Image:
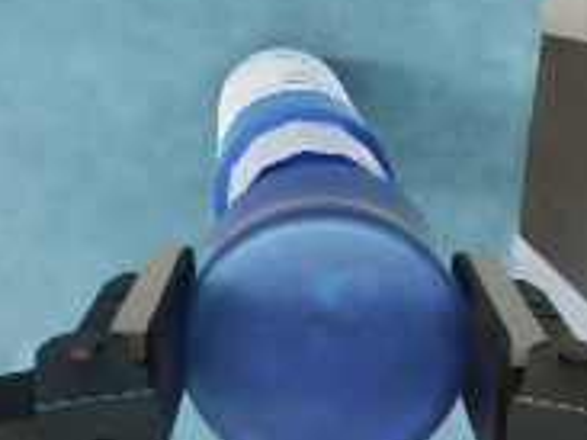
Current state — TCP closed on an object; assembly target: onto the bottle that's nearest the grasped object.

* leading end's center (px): (321, 274)
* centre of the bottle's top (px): (314, 232)
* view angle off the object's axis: 23 deg
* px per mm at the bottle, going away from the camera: 4.4
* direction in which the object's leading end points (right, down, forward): [0.01, -0.21, 0.98]
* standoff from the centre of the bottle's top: 17 mm
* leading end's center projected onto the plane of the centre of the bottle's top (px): (314, 246)
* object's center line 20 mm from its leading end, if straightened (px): (332, 314)
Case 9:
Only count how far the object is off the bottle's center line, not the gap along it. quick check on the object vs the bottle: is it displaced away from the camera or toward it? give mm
away from the camera, 3 mm
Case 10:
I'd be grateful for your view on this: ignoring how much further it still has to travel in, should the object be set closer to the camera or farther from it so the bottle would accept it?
closer
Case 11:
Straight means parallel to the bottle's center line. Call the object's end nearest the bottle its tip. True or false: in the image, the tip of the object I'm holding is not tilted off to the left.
True
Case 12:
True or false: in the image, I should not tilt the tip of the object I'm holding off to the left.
False
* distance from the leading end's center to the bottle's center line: 3 mm
